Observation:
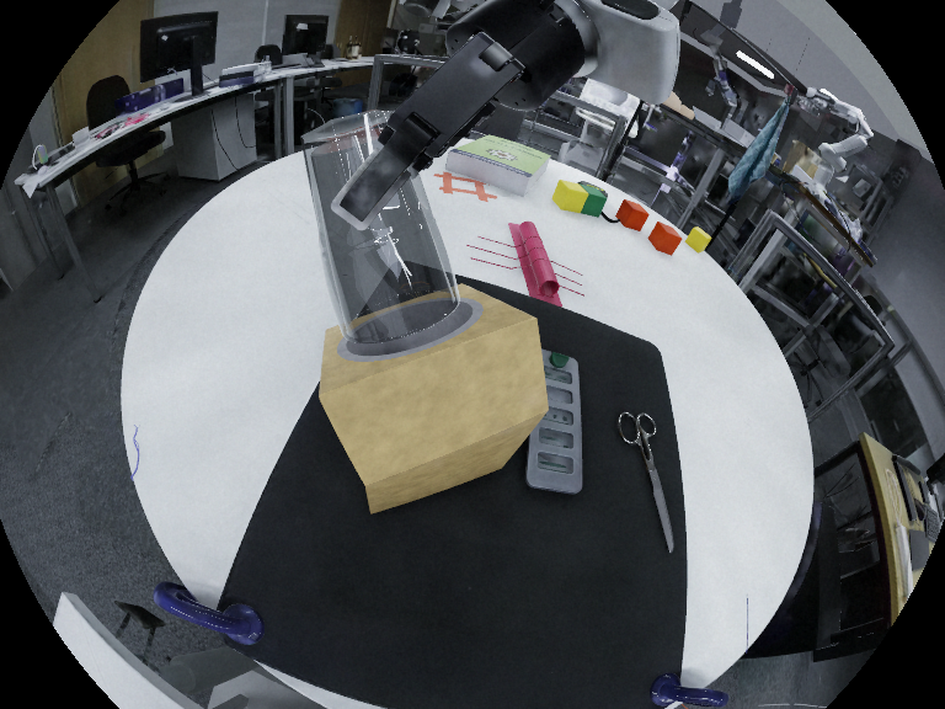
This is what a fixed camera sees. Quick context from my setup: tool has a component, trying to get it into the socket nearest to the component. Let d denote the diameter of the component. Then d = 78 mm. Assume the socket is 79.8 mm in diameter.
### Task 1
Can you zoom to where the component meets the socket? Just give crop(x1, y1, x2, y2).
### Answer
crop(260, 70, 630, 440)
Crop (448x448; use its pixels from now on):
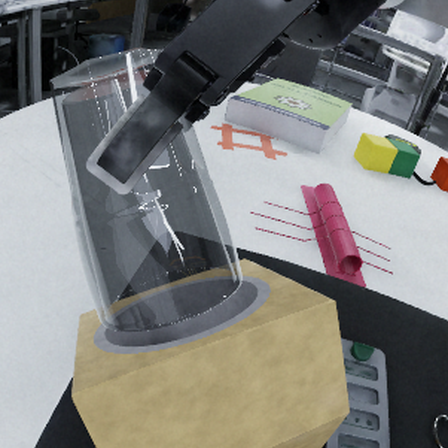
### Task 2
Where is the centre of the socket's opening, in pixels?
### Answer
[179, 308]
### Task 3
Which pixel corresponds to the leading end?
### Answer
[170, 295]
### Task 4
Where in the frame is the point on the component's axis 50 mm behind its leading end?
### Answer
[143, 203]
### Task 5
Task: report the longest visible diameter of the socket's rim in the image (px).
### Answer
160 px
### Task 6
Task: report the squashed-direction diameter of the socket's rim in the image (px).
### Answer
50 px
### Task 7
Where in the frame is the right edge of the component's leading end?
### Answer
[240, 273]
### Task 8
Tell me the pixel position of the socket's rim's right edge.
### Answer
[255, 285]
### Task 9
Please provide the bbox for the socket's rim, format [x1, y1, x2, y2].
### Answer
[104, 279, 257, 346]
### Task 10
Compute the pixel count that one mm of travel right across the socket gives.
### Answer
2.0
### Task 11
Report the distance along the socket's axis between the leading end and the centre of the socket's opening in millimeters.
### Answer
4 mm
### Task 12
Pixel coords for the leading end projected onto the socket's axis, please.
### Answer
[177, 300]
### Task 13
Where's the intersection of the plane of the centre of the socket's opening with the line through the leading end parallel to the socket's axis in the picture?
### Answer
[172, 303]
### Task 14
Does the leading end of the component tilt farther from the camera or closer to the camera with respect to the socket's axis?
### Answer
Farther
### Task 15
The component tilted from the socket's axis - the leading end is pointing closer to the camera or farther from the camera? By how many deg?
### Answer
Farther, 4°
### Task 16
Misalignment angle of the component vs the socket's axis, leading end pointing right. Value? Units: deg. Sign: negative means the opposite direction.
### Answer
0
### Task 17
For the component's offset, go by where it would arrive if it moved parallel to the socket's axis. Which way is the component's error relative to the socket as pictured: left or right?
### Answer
Left
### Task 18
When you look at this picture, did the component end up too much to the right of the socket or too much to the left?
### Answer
left
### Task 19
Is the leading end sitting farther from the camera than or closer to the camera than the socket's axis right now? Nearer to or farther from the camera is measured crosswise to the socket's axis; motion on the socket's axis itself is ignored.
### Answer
Farther
